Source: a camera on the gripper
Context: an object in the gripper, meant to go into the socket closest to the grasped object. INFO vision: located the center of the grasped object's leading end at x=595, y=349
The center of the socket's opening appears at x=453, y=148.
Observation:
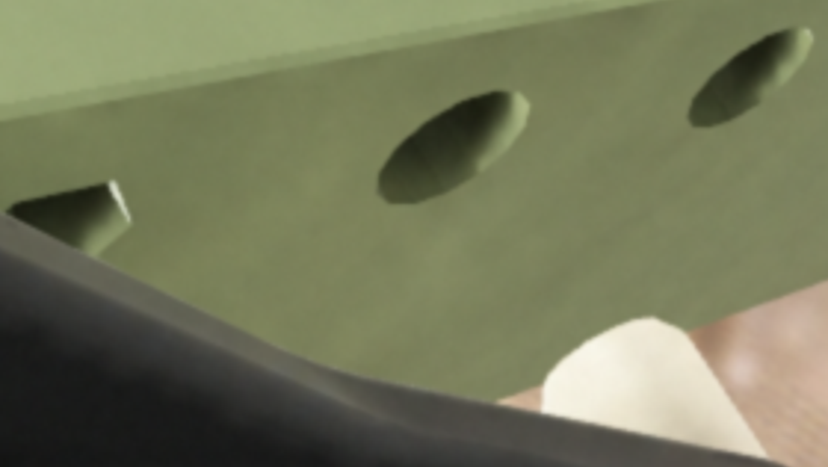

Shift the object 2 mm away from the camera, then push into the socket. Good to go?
Yes. It's already straight, so go ahead.
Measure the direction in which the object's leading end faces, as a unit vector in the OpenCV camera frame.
[-0.54, -0.81, 0.22]
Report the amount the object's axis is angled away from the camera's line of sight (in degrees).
76.5
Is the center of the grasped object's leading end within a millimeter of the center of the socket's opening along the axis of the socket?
no
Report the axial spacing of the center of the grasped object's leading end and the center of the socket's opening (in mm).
13
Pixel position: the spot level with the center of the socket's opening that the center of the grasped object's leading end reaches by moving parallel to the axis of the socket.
x=451, y=134
